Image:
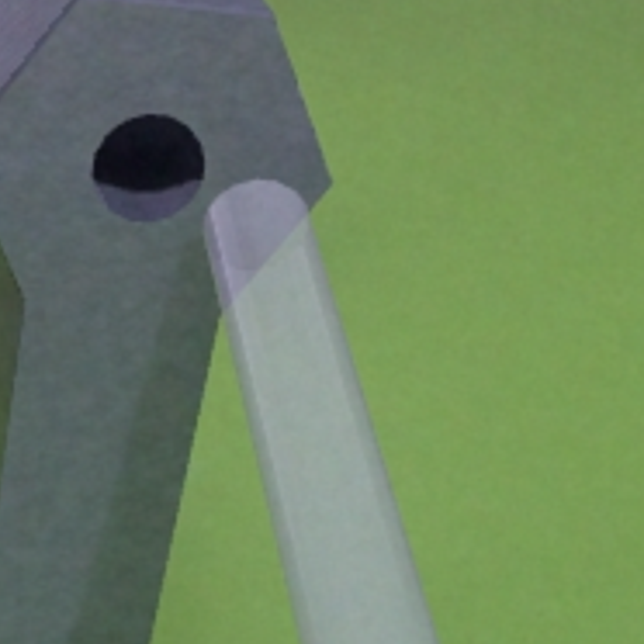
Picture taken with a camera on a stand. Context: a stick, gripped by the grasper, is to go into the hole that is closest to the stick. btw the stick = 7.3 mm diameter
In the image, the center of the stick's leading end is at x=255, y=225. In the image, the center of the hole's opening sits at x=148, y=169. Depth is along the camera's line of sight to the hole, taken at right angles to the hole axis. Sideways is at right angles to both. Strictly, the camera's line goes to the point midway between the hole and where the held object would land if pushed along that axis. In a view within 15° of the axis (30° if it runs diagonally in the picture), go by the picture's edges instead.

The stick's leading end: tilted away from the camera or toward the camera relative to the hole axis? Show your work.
Leading end at x=255, y=225
30 mm back along its center line: x=331, y=507
If it were straight, that would be at x=371, y=430
The difference has a component of 54.2 px away from the camera
At about 14.48 px/mm, that's 54.2 / 14.48 = 3.7 mm
Its tail end leans asin(3.7 / 30) = 7° that way, so its leading end points toward the camera
So: toward
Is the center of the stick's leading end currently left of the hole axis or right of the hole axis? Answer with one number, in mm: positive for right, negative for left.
4.7
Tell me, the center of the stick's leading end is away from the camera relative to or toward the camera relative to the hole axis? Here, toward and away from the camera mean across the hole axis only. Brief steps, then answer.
Leading end at x=255, y=225, hole at x=148, y=169
Gap along the axis ≈ 4.1 mm
Pushed straight in, it lands at x=242, y=202
Its miss has a component of 74.4 px away from the camera
Scale that way ≈ 13.08 px/mm
Offset = 74.4 / 13.08 = 5.7 mm
So: away
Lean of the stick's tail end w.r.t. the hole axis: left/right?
left
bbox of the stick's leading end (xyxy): [202, 179, 309, 270]
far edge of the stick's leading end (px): x=276, y=264
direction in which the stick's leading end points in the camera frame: [-0.10, -0.64, 0.77]
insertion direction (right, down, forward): [-0.17, -0.49, 0.86]
